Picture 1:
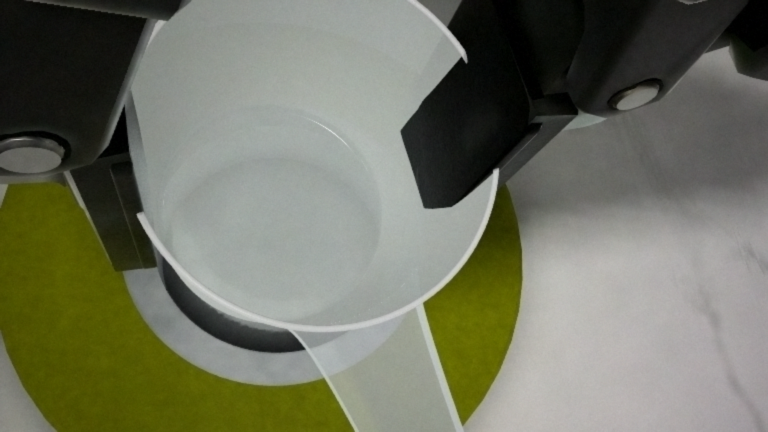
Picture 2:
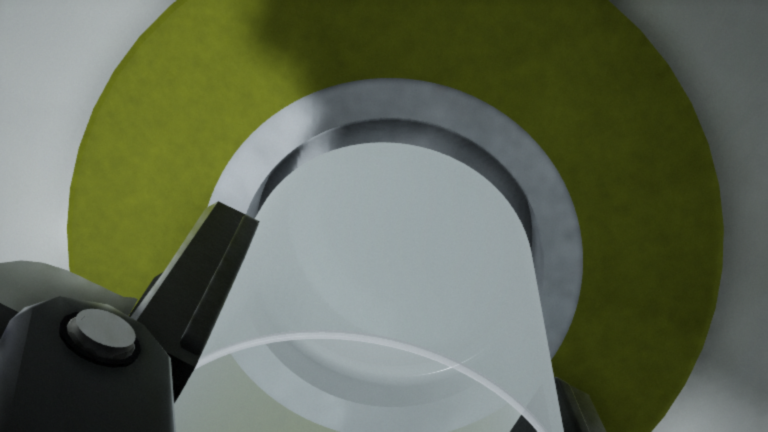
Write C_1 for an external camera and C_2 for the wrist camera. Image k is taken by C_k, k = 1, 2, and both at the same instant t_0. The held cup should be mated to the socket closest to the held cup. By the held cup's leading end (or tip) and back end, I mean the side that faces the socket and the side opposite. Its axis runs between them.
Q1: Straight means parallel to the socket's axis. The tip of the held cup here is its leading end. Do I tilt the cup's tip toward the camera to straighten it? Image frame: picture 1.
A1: Yes.

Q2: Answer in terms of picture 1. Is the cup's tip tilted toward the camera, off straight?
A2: No.

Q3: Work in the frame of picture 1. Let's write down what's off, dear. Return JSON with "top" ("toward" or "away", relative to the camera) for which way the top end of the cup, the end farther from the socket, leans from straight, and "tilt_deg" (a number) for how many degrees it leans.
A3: {"top": "toward", "tilt_deg": 11}

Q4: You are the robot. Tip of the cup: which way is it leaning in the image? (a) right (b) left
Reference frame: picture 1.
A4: b

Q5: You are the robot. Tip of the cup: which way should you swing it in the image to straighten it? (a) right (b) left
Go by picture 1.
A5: a

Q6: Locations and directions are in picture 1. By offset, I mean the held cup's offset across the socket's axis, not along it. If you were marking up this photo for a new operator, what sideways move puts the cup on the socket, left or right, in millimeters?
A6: Right, 1.5 mm

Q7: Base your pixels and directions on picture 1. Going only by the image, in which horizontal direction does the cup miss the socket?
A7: Leftward

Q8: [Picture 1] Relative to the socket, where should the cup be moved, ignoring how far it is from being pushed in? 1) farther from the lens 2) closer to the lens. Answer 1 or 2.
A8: 2

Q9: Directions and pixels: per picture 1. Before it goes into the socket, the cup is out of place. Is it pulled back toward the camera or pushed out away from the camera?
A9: Pushed out

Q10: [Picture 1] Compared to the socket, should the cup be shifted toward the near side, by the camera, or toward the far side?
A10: Toward the near side, 1.7 mm.
